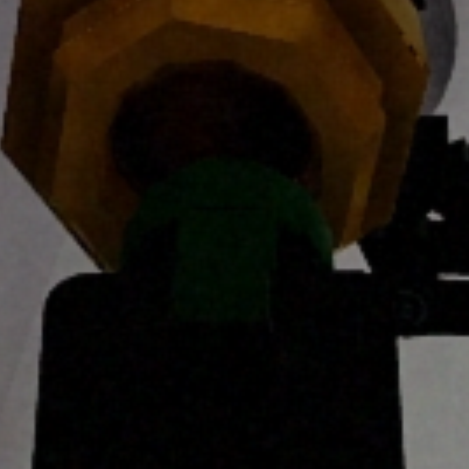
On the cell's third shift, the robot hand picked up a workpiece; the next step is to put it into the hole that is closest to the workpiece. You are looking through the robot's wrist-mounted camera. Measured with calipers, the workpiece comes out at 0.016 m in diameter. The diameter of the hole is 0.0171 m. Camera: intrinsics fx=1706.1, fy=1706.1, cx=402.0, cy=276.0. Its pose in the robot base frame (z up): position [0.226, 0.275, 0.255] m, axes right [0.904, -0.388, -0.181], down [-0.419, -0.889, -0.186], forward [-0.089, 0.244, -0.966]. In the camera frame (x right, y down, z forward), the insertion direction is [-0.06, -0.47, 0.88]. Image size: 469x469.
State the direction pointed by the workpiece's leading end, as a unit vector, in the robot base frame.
[0.05, 0.66, -0.75]
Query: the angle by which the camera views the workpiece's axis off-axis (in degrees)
26
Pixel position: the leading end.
(228, 239)
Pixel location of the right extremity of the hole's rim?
(316, 177)
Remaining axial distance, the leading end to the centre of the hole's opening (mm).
7.7 mm
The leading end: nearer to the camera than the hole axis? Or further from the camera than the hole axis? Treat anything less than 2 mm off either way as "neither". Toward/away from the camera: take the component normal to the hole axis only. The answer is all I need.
Further
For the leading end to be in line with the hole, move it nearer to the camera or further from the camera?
Nearer
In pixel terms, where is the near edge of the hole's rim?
(216, 66)
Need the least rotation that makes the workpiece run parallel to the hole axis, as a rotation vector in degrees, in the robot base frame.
[0, -1, -1]
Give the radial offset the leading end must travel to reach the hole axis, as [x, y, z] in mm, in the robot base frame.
[-0.4, 2.5, 2.2]
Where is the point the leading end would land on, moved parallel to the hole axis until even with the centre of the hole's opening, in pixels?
(231, 198)
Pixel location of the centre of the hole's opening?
(208, 167)
